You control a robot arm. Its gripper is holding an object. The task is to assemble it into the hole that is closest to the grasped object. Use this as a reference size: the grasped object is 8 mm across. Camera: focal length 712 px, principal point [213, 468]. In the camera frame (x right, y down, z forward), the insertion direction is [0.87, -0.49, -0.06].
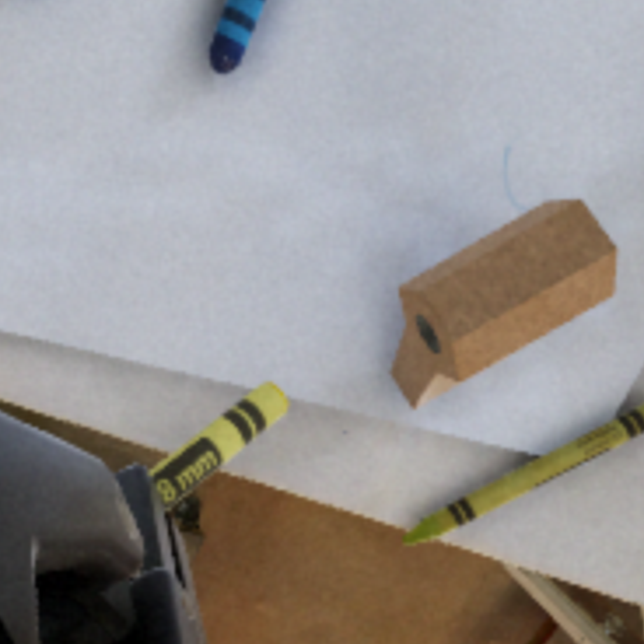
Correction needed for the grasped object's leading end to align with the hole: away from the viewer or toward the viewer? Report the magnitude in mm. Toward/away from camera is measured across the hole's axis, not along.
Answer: Can't tell exactly from this view: probably between 1.0 mm toward and 10.0 mm away. I'd look again from closer, or from another side.

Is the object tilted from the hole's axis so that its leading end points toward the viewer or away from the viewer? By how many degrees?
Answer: Away, 27°

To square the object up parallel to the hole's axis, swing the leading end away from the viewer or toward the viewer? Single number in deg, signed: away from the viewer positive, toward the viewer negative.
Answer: -27

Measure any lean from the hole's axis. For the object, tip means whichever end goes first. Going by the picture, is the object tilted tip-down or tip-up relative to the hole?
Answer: tip-up

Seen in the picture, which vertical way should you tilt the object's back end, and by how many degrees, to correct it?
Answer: Up, 8°
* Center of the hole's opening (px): [427, 334]
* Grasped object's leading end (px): [275, 396]
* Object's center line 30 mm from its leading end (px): [171, 480]
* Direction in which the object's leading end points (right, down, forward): [0.71, -0.58, 0.39]
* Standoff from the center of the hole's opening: 36.2 mm
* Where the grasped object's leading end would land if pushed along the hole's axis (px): [426, 310]
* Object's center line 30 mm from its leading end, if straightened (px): [153, 466]
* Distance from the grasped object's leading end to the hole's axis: 9.0 mm
